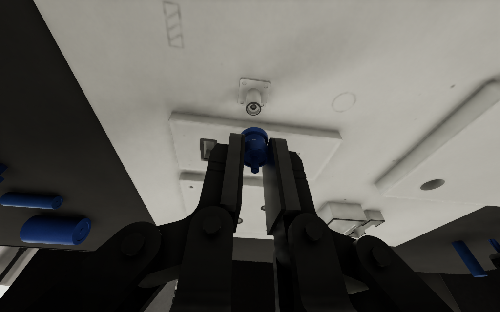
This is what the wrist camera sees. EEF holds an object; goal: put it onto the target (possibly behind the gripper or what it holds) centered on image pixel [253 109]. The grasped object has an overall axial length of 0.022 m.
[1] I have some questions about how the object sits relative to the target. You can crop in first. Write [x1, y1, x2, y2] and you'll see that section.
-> [180, 50, 310, 180]
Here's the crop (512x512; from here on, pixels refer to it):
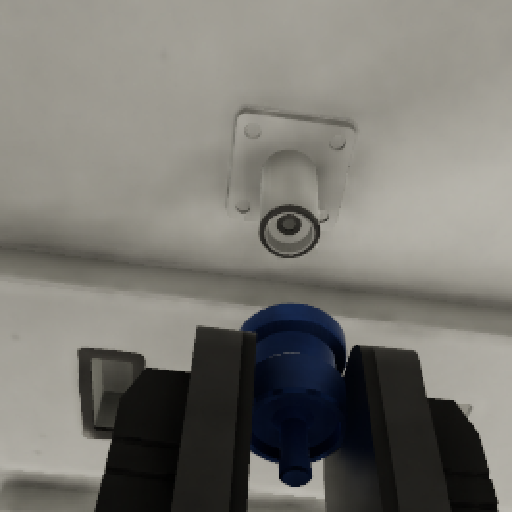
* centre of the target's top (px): [289, 234]
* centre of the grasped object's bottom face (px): [290, 344]
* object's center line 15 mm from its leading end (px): [292, 429]
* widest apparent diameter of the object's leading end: 111 px
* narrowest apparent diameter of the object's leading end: 84 px
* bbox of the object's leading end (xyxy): [235, 300, 345, 384]
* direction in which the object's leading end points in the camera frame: [0.00, -0.72, 0.69]
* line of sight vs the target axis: 34 degrees
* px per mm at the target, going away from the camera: 6.3
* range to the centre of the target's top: 10.5 cm
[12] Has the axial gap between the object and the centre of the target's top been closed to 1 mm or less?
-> no
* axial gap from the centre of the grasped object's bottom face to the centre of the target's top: 14.5 mm
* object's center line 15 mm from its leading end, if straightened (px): [291, 430]
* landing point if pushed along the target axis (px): [289, 277]
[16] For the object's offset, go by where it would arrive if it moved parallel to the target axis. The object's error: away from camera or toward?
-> Away from the camera.
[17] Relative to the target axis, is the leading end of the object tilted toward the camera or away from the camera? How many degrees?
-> away, 1 degree
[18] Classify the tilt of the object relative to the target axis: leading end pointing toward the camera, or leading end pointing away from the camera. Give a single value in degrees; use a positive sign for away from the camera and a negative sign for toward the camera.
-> 1
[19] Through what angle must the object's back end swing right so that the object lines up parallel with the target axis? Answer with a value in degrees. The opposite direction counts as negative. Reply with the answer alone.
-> 0
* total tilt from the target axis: 1 degree
